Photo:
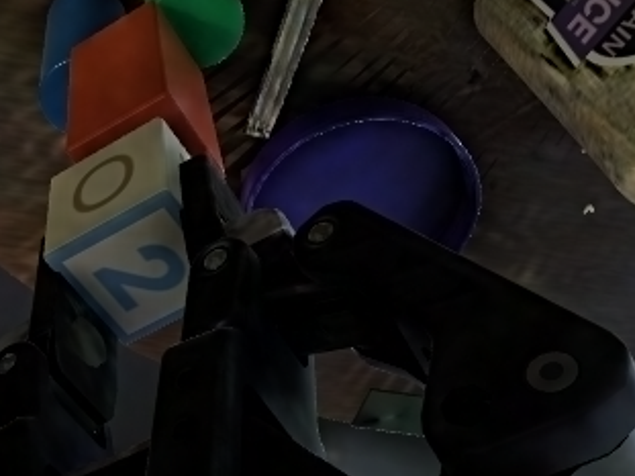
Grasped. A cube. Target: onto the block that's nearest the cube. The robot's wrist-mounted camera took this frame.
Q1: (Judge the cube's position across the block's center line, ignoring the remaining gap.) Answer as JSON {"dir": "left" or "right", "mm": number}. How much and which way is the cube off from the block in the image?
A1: {"dir": "left", "mm": 2}

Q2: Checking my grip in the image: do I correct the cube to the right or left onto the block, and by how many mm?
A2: Right, 2 mm

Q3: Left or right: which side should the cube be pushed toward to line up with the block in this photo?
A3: right
